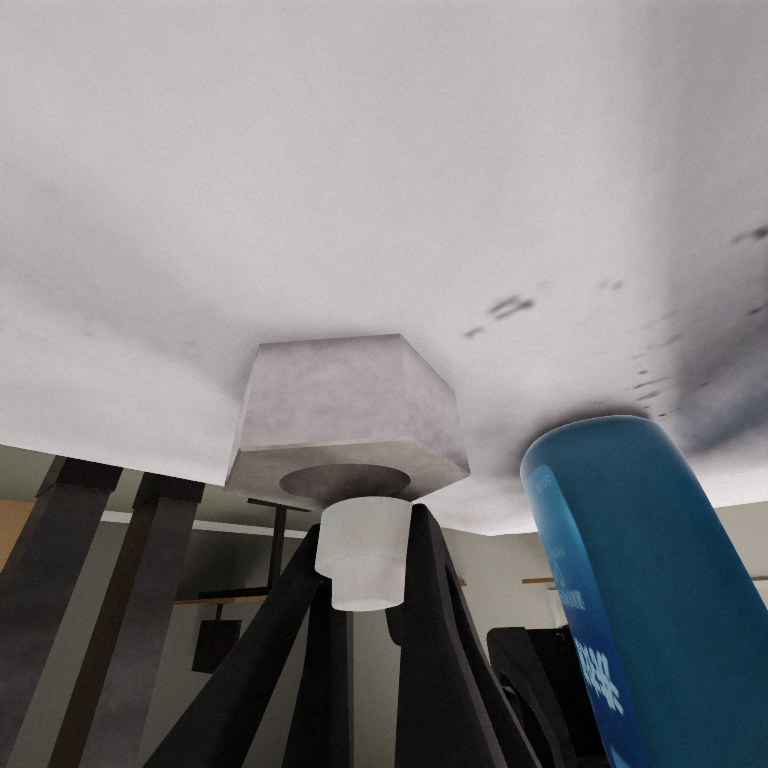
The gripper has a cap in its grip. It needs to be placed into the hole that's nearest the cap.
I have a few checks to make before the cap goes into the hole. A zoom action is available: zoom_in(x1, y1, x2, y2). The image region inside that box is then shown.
zoom_in(240, 380, 520, 660)
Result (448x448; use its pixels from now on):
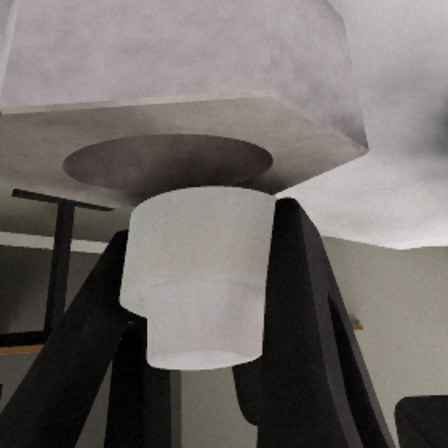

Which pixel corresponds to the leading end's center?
(213, 221)

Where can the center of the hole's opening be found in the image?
(170, 167)

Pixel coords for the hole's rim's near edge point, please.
(165, 133)

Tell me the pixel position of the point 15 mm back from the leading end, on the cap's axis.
(213, 309)

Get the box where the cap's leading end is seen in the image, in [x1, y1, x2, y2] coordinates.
[130, 186, 295, 249]

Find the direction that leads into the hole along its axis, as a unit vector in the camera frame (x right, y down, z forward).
[-0.05, -0.85, 0.53]

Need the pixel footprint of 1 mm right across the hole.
6.2

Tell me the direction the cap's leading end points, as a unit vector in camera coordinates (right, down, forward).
[-0.02, -0.73, 0.68]

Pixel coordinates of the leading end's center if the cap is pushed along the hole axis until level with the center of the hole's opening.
(212, 195)

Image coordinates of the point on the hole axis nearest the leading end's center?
(169, 198)

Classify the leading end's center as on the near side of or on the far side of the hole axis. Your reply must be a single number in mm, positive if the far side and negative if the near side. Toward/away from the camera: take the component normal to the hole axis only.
21.4

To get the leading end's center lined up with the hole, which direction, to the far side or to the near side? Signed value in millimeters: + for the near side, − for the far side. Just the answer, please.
21.4

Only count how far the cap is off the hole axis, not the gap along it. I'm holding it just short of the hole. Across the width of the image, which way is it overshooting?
To the right.

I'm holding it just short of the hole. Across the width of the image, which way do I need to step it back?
To the left.

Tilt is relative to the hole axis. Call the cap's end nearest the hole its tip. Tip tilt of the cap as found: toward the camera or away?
As found, the tip is tilted 10° away from the camera.

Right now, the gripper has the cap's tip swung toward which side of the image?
Right
